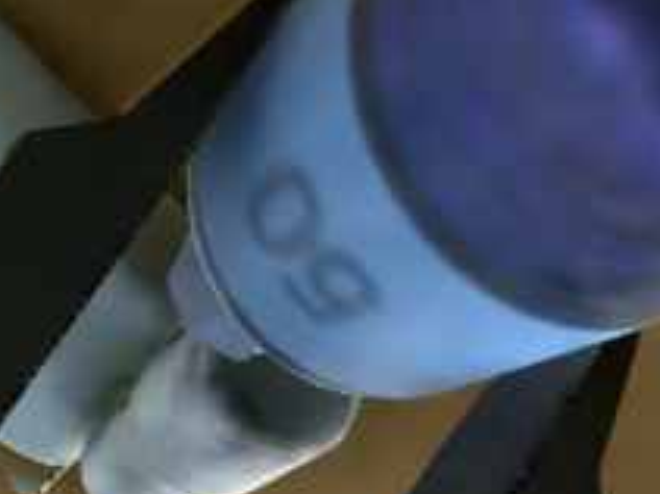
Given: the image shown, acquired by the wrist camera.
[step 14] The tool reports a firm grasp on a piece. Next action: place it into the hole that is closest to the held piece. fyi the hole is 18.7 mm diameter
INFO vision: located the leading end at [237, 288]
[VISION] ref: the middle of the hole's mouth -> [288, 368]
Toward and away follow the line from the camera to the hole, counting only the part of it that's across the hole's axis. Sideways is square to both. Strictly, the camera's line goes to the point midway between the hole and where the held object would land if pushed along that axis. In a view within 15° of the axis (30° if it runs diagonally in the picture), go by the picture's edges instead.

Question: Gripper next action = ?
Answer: Tilt the piece's rear end 3.6° up in the image and 10.3° away from the camera, pivoting on its leading end. Shift the piece 11 mm down in the image and 3 mm away from the camera. Then guide it straight in.

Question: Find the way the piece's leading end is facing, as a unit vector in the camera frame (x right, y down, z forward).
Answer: [-0.39, 0.19, 0.90]

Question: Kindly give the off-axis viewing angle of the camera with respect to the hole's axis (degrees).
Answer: 35.9°

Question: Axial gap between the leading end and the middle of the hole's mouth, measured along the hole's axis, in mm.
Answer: 5 mm

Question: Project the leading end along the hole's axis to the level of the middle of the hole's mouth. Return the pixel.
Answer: [218, 303]
